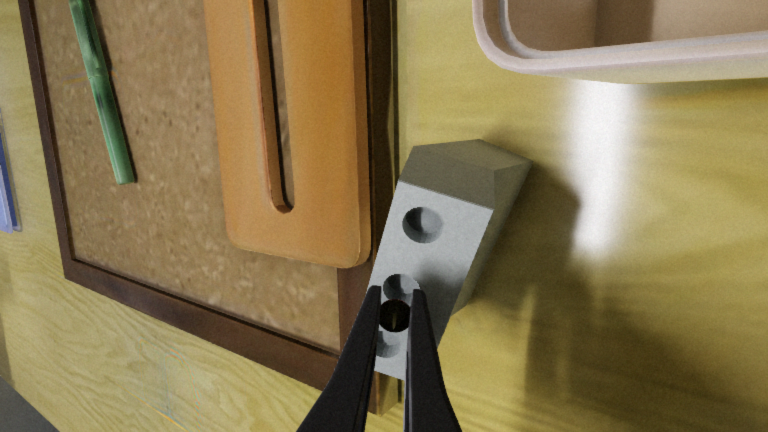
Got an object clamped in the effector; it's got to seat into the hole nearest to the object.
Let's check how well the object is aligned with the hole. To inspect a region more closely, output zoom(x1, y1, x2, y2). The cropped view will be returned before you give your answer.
zoom(360, 260, 470, 370)
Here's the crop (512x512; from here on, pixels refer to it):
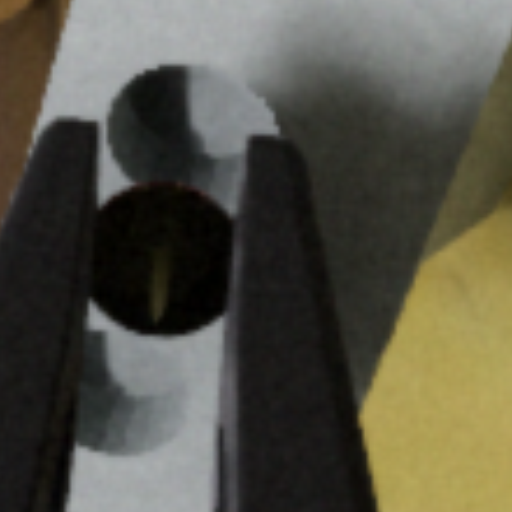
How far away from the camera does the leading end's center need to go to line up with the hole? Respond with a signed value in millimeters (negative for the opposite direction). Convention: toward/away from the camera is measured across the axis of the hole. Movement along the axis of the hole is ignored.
-0.3
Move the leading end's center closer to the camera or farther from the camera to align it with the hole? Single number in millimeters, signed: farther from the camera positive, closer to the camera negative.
-0.3
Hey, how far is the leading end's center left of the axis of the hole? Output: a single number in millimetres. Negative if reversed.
0.0
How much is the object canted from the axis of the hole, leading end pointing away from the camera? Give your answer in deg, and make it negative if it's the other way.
+15.0
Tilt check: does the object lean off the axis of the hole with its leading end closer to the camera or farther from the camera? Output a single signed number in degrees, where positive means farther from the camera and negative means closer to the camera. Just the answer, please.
+15.0
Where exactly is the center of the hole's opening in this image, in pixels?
[193, 138]
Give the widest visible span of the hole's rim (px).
178
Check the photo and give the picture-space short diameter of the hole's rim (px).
142
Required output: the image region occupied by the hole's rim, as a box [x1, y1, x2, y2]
[106, 63, 280, 210]
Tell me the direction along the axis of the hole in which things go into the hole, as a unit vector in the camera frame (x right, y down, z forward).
[0.20, -0.45, 0.87]
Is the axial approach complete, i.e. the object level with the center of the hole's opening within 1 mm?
No
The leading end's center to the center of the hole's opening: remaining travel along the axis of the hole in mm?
11.5 mm
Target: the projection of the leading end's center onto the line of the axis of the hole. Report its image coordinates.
[164, 240]
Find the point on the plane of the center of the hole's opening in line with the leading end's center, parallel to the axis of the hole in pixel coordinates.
[191, 142]
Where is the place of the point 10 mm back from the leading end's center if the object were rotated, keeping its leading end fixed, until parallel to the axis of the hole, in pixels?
[135, 346]
